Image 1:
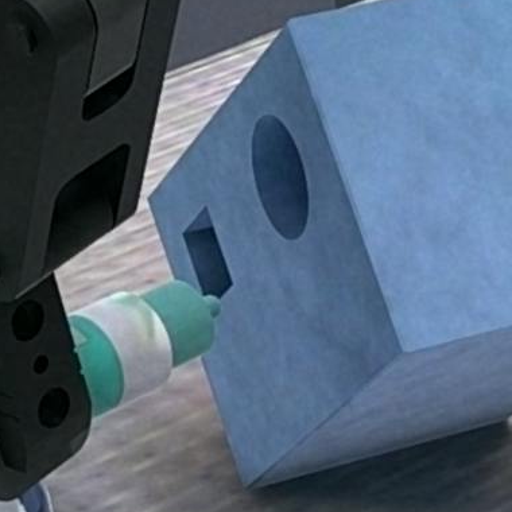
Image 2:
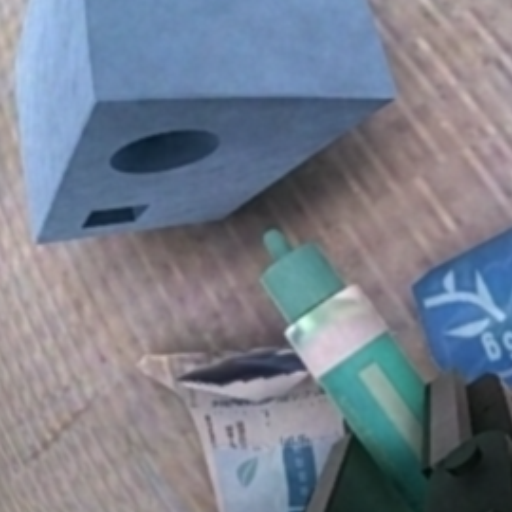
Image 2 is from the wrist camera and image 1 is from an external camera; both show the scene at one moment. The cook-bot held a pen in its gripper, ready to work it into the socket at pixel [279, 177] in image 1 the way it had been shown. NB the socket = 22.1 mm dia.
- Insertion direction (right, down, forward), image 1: [0.88, -0.22, 0.41]
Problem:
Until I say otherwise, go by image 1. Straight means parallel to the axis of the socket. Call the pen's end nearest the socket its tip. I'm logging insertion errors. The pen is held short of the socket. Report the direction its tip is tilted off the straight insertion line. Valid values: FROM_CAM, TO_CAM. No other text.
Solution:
FROM_CAM
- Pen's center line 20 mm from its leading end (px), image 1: (132, 343)
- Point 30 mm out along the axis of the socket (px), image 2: (199, 306)
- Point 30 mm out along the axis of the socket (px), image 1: (119, 214)
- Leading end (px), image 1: (218, 303)
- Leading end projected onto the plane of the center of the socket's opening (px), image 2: (248, 148)
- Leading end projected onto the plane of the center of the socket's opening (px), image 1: (313, 280)
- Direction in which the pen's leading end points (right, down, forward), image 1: [0.67, -0.32, 0.67]
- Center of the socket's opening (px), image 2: (165, 153)
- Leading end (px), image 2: (268, 231)
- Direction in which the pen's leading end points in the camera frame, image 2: [-0.57, -0.80, 0.18]
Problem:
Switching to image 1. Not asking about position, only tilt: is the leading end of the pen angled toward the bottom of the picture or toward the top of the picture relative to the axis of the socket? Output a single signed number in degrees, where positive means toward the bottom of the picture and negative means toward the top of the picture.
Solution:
-8
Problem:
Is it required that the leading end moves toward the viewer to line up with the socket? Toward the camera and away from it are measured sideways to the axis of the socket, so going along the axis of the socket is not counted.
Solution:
No
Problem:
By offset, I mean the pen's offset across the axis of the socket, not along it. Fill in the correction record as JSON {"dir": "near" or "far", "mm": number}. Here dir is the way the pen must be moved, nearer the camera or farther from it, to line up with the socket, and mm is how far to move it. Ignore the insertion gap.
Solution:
{"dir": "far", "mm": 4.1}
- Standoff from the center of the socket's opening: 18.0 mm
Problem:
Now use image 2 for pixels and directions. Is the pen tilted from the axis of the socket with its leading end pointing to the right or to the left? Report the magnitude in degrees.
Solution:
18° left
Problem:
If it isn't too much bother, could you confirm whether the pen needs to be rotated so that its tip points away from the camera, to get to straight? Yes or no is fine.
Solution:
No
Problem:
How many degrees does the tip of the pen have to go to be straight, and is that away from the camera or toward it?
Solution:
8°, toward the camera
